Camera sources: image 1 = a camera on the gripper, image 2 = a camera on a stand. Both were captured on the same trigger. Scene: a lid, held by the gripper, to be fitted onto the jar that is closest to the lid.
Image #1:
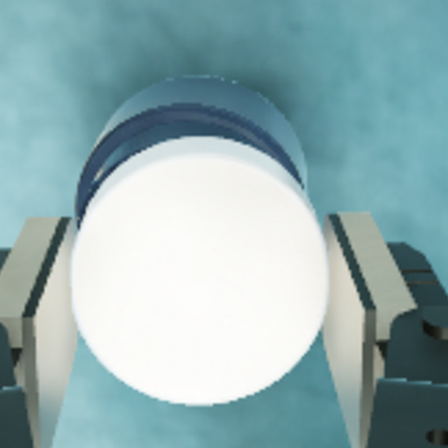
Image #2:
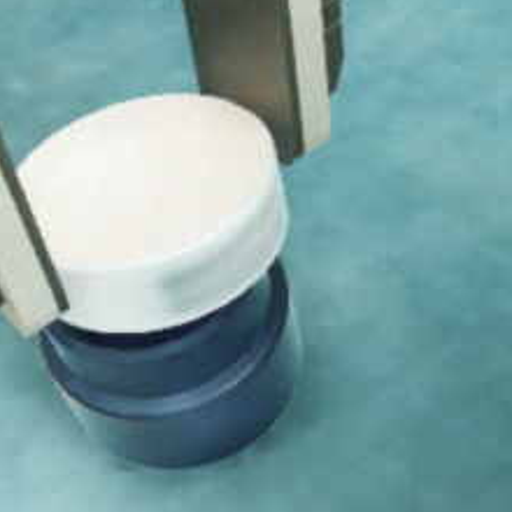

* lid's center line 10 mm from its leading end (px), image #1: [200, 278]
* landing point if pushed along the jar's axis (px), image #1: [202, 247]
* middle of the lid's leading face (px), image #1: [200, 256]
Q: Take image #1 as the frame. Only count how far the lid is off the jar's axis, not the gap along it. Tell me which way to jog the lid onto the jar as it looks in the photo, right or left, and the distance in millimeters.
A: Left, 3.2 millimeters
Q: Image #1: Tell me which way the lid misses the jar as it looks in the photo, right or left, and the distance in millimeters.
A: Right, 3.2 millimeters
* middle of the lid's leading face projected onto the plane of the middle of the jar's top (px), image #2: [159, 249]
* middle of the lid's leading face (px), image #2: [153, 234]
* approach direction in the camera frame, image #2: [0.28, 0.63, 0.73]
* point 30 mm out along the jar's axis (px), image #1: [159, 340]
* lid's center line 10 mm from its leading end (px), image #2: [136, 183]
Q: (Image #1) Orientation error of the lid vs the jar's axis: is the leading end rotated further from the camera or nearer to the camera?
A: further
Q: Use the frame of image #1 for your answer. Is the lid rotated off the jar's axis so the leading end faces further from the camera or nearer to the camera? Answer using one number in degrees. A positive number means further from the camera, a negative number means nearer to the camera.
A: 9
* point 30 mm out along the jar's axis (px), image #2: [83, 119]
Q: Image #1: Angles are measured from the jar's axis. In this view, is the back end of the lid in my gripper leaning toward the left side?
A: No
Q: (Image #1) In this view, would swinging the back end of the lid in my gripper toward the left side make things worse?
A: No
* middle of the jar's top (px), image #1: [183, 244]
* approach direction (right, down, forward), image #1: [0.05, -0.31, 0.95]
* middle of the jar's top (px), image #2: [141, 260]
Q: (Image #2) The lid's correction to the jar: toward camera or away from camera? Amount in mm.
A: Toward camera, 0.8 mm.
